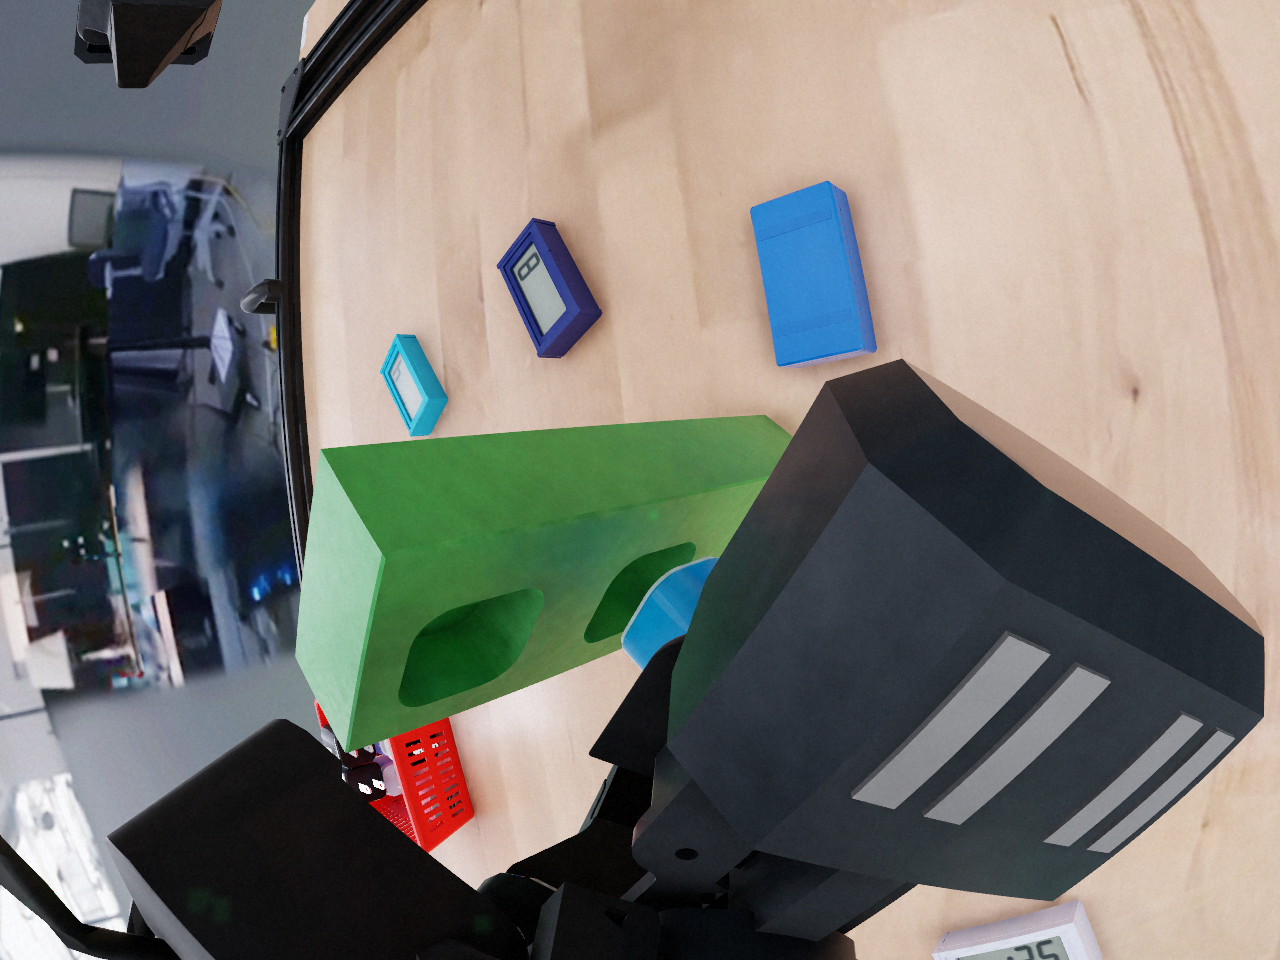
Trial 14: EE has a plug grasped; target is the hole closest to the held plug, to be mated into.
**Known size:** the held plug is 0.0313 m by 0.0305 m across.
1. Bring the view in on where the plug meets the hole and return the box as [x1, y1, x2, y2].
[460, 410, 740, 690]
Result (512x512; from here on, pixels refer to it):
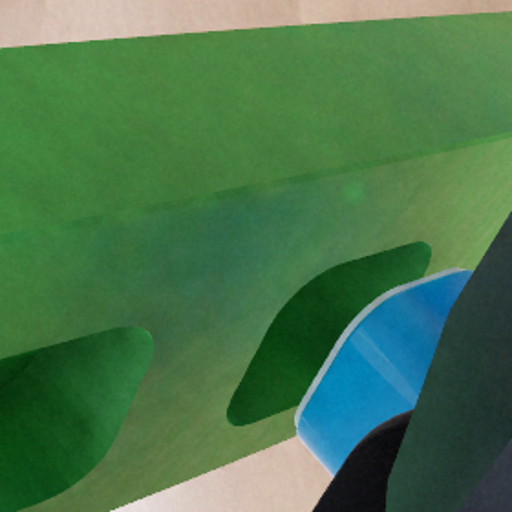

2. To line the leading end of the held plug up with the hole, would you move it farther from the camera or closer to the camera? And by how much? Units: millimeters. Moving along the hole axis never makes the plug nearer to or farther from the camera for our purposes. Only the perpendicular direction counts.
12 mm farther

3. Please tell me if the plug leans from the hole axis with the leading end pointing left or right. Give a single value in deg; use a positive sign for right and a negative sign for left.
-1

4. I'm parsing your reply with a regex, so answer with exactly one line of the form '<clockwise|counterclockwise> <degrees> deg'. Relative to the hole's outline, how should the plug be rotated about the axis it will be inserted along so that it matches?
counterclockwise 2 deg

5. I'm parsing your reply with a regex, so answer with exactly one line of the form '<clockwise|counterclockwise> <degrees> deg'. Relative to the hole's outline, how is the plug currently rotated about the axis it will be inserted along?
clockwise 2 deg
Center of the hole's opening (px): [331, 335]
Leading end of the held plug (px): [376, 343]
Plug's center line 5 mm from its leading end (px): [399, 366]
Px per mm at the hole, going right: 6.3
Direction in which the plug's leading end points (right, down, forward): [-0.66, -0.60, 0.46]
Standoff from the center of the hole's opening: 11 mm
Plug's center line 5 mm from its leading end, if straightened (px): [399, 366]
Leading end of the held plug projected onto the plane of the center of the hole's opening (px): [331, 296]
